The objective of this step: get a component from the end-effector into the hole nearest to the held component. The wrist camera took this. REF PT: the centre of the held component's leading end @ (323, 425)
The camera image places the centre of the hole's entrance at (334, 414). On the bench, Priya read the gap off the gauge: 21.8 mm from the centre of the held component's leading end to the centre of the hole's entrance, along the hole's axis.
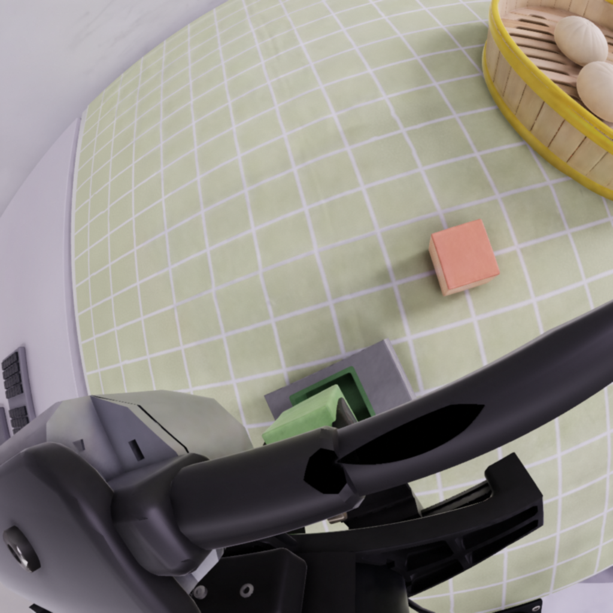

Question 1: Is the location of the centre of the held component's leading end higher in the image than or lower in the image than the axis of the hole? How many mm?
lower, 0.2 mm
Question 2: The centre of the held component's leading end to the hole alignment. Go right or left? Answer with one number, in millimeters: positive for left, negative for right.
-0.4
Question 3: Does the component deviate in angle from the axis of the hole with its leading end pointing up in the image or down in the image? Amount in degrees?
up, 3 degrees
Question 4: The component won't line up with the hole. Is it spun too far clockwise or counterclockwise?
It's spun 2° too far counterclockwise.
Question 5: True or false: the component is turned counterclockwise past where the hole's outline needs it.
True
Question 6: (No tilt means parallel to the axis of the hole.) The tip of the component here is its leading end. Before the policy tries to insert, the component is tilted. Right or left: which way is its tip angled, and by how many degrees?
Left, 6 degrees
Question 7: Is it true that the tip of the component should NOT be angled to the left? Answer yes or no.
yes
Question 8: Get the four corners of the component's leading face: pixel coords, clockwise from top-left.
(280, 410), (337, 383), (367, 438), (310, 462)
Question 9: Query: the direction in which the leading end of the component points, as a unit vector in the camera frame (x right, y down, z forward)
[0.23, 0.02, 0.97]
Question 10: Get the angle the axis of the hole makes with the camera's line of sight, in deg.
21 degrees
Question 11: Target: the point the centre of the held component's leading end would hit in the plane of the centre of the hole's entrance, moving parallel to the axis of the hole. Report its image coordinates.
(333, 415)
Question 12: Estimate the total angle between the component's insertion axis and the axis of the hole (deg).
7 degrees
